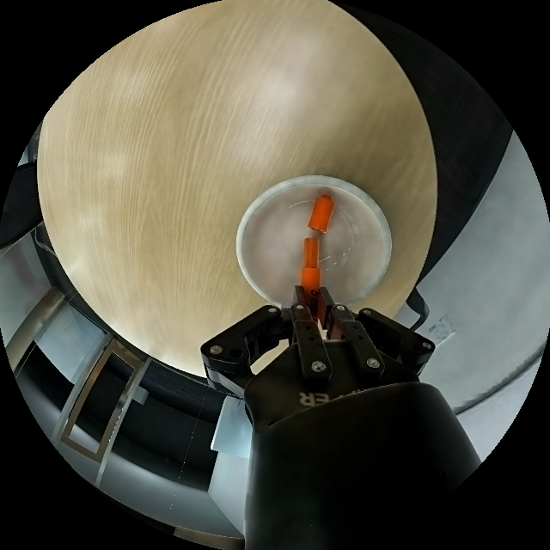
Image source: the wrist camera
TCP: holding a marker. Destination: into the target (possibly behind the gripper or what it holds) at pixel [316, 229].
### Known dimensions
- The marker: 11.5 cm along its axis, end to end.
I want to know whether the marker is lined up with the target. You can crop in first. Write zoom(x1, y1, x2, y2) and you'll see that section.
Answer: zoom(250, 200, 350, 300)
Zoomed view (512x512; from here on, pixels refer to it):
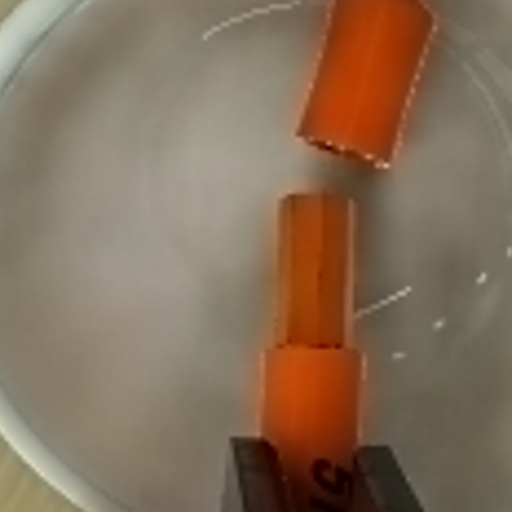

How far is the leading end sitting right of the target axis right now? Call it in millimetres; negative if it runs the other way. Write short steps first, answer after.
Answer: Leading end at (317, 201), target at (342, 152)
Gap along the axis ≈ 9.4 mm
Pushed straight in, it lands at (332, 151)
Its miss has a component of 9.9 px left
Scale that way ≈ 5.69 px/mm
Offset = 9.9 / 5.69 = 1.7 mm
So: -1.7

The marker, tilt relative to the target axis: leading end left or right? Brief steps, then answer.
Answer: Leading end at (317, 201)
50 mm back along its center line: (306, 484)
If it were straight, that would be at (234, 462)
The difference has a component of 73.7 px right
At about 5.58 px/mm, that's 73.7 / 5.58 = 13.2 mm
Its tail end leans asin(13.2 / 50) = 15° that way, so its leading end points left
So: left

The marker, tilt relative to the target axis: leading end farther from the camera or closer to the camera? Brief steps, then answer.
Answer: If it were straight, the marker would be seen about 88° from end-on
It's seen about 75° from end-on
Its tail end leans 88 - 75 = 13° closer to the camera, so its leading end points farther from the camera
So: farther

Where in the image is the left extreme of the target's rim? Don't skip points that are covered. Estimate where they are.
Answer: (301, 139)

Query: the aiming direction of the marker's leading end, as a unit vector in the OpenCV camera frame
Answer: [0.06, -1.00, 0.06]

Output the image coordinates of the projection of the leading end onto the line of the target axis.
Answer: (327, 203)
